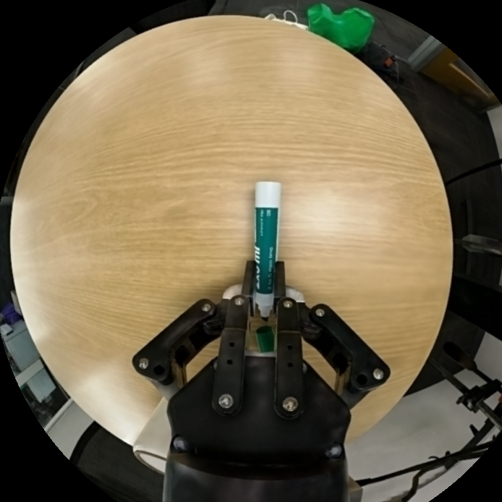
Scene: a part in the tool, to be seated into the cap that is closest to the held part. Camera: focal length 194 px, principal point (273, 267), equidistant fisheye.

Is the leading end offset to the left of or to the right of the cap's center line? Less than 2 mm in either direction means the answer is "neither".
right
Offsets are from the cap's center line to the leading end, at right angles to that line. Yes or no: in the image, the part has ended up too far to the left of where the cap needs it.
No
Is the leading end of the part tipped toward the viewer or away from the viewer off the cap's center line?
away
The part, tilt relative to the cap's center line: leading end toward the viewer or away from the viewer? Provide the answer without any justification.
away
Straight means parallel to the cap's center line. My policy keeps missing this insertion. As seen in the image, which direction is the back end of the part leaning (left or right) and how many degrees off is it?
Right, 13 degrees
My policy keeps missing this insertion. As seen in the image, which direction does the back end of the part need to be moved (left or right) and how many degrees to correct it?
Left, 13 degrees
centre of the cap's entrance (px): (263, 329)
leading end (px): (265, 320)
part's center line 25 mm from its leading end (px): (266, 295)
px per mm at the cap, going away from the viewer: 0.5
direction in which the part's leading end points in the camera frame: [-0.04, 0.95, 0.32]
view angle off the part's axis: 56°
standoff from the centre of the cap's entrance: 8.2 mm
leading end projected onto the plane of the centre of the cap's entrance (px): (268, 328)
